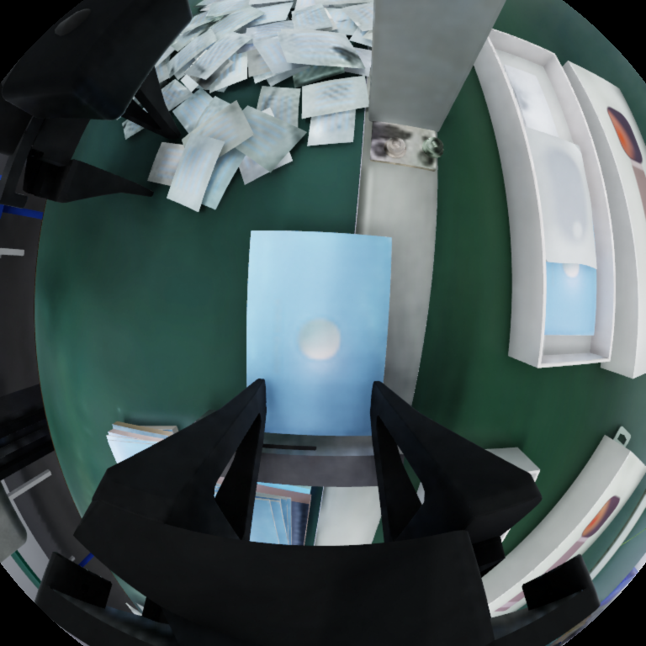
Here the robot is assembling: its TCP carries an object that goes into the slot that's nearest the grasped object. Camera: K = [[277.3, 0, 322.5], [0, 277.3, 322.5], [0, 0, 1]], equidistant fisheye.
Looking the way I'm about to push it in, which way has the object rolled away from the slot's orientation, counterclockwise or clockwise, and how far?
Counterclockwise, 6.7°.

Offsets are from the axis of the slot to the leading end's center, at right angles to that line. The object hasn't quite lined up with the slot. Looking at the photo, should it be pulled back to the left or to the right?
It should be pulled back to the left.

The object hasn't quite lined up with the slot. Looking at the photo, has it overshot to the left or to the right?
It has overshot to the right.

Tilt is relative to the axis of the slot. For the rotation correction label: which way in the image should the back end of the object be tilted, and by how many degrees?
Left, 4.7°

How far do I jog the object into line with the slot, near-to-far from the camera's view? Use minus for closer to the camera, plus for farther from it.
+7.2 mm
